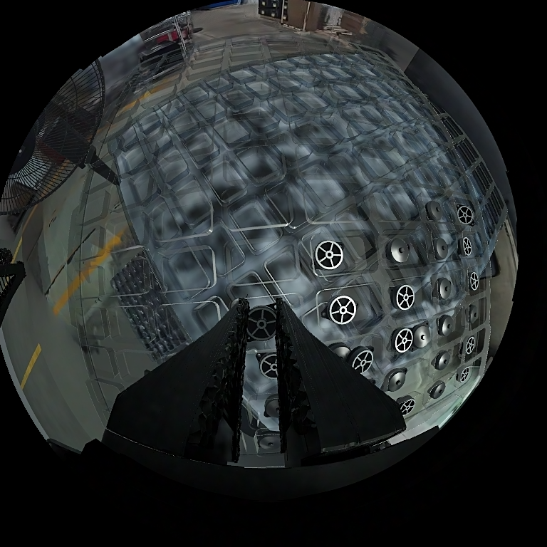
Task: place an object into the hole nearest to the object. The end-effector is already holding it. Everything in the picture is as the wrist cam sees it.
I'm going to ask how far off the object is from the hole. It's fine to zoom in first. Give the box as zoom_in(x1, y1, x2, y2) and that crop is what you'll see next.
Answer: zoom_in(180, 250, 340, 410)
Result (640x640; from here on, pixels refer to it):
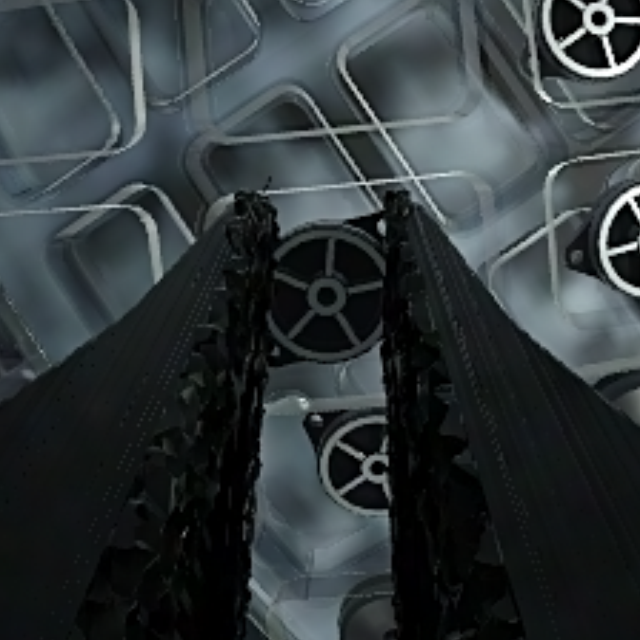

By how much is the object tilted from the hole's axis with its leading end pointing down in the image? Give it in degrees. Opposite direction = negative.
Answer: +2

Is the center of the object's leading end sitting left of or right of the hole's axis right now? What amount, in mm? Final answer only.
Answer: Left, 3.6 mm

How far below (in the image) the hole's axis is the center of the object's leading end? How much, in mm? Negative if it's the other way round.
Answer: +1.2

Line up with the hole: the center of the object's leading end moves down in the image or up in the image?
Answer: Up
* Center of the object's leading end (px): (328, 287)
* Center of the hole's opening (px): (354, 275)
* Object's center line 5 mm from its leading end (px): (327, 294)
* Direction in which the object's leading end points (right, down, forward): [-0.02, 0.08, 1.00]

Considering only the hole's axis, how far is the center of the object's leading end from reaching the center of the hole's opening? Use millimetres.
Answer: Hard to tell from nearly end-on: roughly 0 to 11 mm. A side view would help.
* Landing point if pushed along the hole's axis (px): (329, 283)
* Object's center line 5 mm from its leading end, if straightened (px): (327, 295)
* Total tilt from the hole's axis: 2°
